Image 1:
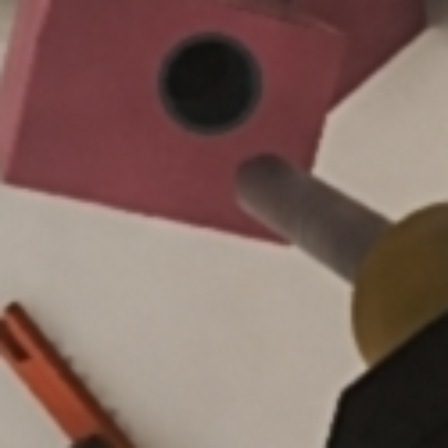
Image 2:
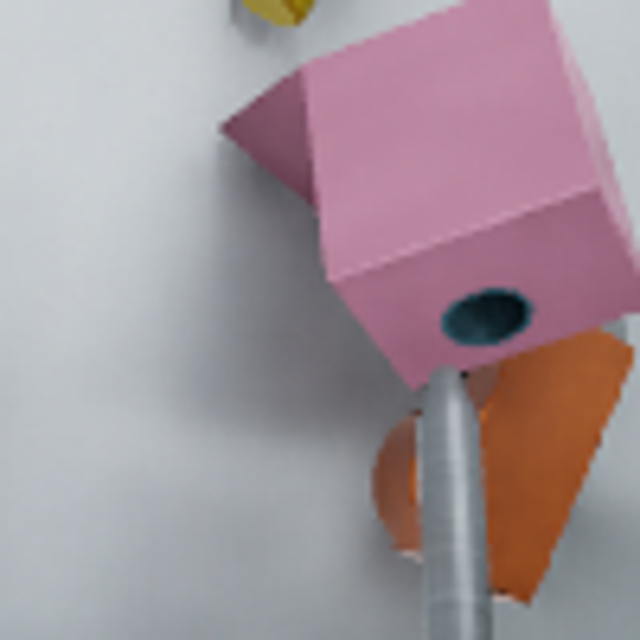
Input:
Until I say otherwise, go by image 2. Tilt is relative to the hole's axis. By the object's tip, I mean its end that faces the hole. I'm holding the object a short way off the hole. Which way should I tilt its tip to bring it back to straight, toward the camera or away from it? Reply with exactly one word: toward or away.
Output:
away
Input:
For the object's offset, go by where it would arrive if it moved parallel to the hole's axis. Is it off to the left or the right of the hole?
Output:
left
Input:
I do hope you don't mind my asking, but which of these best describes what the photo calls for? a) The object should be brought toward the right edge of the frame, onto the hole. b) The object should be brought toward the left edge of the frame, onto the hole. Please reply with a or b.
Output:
a
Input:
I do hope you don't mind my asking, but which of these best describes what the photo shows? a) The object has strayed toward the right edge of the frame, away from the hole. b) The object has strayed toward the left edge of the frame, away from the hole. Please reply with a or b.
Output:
b
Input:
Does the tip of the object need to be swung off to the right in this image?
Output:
No.
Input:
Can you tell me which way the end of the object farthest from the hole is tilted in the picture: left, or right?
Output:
Left
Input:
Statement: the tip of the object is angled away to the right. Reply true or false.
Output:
true
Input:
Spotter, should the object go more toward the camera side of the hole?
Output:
No
